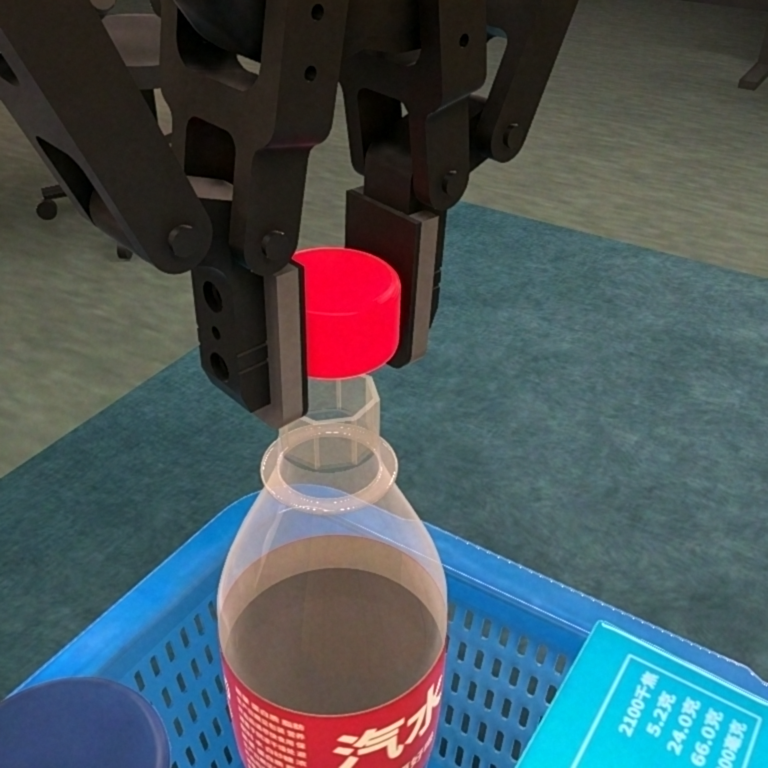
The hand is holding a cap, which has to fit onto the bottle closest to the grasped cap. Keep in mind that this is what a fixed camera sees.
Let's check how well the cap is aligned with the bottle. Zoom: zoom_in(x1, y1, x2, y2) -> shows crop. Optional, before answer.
zoom_in(180, 230, 420, 470)
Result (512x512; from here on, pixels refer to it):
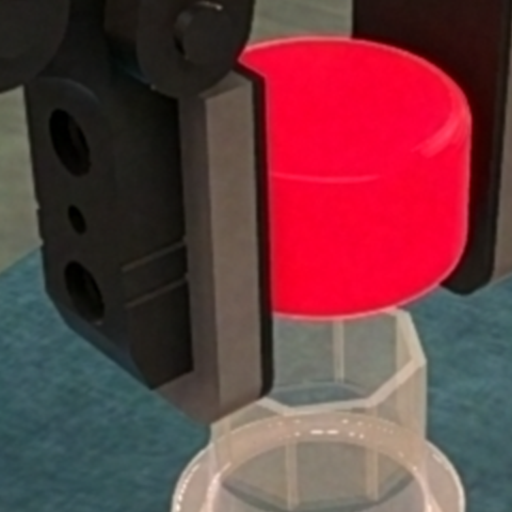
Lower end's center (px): (323, 242)
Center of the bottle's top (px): (314, 348)
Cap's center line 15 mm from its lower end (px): (321, 115)
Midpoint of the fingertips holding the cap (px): (313, 258)
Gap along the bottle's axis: 12.4 mm
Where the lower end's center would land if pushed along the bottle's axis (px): (325, 340)
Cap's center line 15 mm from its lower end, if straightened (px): (320, 114)
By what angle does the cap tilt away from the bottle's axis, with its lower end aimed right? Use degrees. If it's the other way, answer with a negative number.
-1
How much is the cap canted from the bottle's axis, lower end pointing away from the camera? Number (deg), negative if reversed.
+1
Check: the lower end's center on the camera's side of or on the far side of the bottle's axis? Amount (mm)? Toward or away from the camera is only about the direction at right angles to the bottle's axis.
Far side, 1.4 mm
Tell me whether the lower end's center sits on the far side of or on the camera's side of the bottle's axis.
Far side
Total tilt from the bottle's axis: 1°
